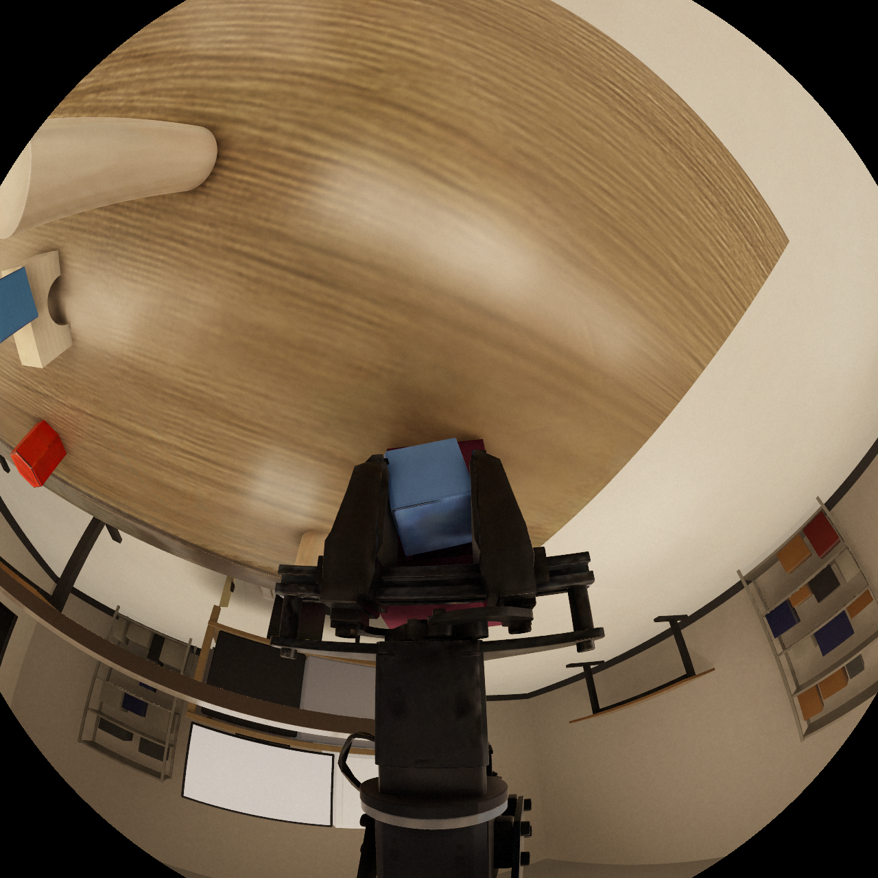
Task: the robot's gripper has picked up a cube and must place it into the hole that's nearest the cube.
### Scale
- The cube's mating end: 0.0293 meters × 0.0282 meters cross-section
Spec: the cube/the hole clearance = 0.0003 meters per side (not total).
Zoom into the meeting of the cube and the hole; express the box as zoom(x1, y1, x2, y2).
zoom(340, 430, 500, 590)
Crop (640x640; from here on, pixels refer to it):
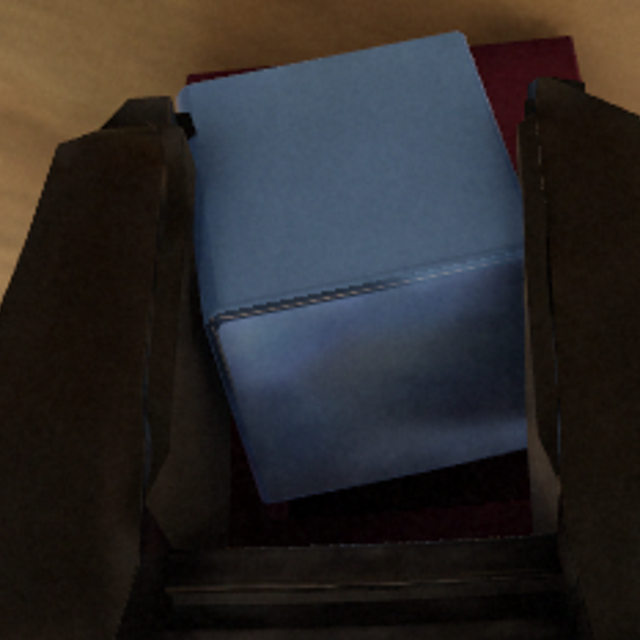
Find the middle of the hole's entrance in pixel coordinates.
[406, 388]
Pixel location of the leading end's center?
[378, 364]
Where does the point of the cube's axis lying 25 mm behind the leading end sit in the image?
[347, 196]
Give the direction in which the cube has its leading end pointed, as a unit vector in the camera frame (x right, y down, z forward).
[0.10, 0.76, 0.64]
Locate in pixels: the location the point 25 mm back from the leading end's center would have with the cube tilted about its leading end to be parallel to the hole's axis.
[350, 193]
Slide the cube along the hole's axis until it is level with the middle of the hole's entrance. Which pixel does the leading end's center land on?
[382, 384]
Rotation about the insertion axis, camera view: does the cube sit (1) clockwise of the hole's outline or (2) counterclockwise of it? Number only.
2
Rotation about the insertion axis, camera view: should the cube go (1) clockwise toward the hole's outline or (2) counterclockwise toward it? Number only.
1
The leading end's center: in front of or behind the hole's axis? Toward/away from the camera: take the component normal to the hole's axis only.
Behind
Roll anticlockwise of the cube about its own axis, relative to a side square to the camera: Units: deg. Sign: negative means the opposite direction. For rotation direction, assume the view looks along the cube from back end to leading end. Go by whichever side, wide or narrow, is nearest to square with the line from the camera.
+2
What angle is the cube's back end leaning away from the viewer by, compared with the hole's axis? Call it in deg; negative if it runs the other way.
-1
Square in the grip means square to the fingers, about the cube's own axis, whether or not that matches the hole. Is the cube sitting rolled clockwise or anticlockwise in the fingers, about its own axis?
Anticlockwise
